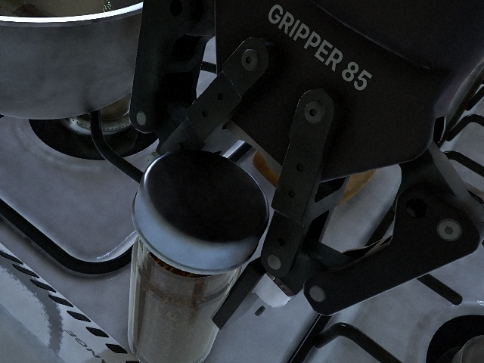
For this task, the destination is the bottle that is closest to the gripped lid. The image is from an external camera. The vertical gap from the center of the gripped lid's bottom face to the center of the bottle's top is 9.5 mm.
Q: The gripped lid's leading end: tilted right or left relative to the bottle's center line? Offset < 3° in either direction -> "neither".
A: left
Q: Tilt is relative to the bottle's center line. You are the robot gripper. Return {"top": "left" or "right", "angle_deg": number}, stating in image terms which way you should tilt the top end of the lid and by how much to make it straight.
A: {"top": "left", "angle_deg": 7}
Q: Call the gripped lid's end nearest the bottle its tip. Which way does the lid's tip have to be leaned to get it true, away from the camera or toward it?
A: Away
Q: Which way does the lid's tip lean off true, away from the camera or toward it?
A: Toward
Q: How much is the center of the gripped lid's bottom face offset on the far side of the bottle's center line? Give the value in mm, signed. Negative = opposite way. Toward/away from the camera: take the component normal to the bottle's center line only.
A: -0.3
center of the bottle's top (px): (193, 233)
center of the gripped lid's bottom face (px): (197, 219)
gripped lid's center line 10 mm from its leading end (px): (205, 200)
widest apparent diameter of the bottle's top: 108 px
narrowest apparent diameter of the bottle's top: 89 px
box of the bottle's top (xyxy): [138, 192, 245, 281]
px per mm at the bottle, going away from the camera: 2.3
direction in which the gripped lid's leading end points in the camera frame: [-0.33, 0.69, 0.65]
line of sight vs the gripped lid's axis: 43°
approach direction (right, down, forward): [-0.20, 0.64, 0.75]
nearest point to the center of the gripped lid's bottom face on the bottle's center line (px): (196, 218)
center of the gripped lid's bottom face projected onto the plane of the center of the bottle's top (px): (193, 234)
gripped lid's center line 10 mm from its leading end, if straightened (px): (201, 202)
